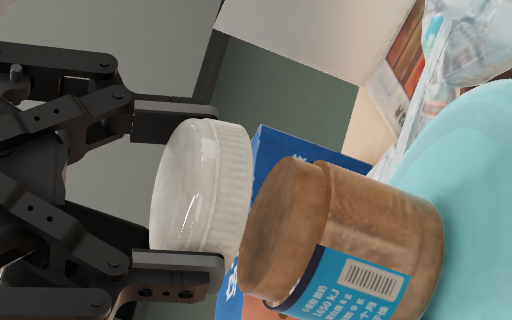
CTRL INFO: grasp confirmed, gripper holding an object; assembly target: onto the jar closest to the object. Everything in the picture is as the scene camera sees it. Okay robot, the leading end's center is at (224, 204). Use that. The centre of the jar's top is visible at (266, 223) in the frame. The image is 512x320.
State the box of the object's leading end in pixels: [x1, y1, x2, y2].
[197, 125, 253, 285]

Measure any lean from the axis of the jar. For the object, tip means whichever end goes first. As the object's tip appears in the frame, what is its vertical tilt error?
Tip tilted up

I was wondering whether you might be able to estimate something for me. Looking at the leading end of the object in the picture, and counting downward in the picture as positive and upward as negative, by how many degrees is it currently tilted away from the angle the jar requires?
-8.7°

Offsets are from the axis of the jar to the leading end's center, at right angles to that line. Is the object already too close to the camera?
No

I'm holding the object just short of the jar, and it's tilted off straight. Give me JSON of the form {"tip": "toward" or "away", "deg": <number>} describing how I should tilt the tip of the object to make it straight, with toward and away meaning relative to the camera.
{"tip": "toward", "deg": 3.7}

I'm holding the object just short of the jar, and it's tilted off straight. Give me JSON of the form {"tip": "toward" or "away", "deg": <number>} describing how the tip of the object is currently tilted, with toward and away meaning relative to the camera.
{"tip": "away", "deg": 3.7}

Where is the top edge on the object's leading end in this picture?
(239, 124)

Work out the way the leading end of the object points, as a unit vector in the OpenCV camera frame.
[0.93, 0.18, 0.32]

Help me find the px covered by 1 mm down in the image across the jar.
2.3

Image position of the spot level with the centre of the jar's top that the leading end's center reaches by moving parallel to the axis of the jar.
(262, 218)

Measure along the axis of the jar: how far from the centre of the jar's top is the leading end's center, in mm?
18.5 mm

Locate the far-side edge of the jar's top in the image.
(247, 217)

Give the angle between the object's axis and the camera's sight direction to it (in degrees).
72.3

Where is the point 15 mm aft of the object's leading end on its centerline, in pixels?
(191, 198)

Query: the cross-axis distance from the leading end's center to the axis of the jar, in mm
7.8
